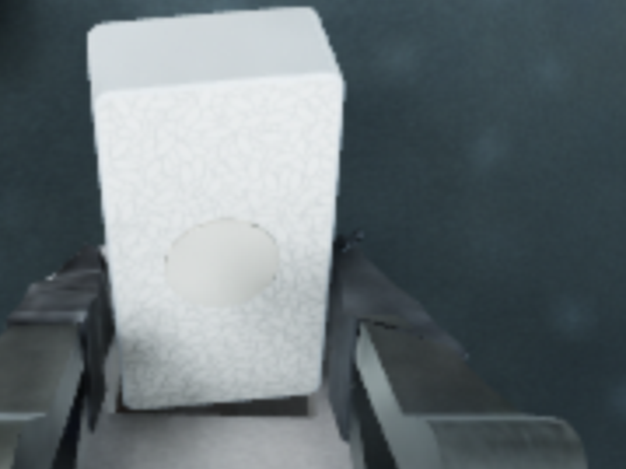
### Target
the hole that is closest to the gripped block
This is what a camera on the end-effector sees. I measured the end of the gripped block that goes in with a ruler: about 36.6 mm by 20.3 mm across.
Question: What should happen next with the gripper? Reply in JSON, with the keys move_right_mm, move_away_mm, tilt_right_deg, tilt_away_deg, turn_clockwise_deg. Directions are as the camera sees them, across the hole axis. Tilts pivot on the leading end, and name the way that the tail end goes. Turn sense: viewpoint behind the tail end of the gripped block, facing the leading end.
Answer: {"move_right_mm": -0.5, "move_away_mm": -0.1, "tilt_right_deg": 1, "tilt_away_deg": 0, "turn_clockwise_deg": 8}
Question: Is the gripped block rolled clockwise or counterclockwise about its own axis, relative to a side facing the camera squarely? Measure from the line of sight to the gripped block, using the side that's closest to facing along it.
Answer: counterclockwise
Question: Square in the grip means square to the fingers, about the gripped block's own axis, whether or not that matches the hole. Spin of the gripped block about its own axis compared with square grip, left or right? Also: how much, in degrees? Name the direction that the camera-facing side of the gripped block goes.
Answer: right, 6.8°
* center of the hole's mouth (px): (213, 370)
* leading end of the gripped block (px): (216, 363)
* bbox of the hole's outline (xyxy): [107, 325, 316, 418]
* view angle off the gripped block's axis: 42.6°
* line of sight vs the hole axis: 42.0°
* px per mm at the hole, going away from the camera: 3.9
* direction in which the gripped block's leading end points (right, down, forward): [0.05, 0.68, 0.73]
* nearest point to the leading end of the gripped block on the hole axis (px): (213, 364)
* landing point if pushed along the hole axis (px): (215, 369)
